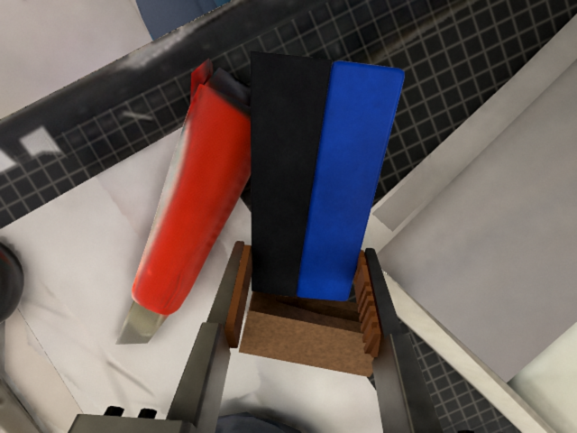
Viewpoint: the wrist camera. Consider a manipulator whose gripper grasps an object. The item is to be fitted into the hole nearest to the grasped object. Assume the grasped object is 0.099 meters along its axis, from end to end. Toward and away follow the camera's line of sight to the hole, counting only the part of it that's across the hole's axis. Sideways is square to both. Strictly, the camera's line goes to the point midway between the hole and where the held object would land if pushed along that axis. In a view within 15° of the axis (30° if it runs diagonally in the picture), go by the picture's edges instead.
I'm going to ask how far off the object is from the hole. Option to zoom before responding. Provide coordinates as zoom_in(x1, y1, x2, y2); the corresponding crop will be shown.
zoom_in(70, 40, 430, 400)
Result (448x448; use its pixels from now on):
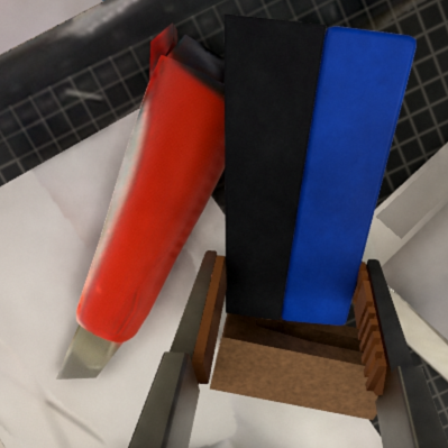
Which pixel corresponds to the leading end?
(284,318)
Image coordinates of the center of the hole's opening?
(314,335)
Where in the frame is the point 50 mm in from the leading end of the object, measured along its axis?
(300,202)
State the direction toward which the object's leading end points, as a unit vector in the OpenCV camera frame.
[-0.09, 0.87, 0.49]
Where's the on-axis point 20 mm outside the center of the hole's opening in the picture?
(331,299)
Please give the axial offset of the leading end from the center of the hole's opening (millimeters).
5 mm
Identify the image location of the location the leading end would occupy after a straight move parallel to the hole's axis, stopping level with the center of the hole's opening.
(281,326)
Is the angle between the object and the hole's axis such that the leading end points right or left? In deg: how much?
Right, 9 degrees
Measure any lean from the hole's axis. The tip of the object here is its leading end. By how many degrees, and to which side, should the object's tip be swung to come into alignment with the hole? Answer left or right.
9 degrees, left
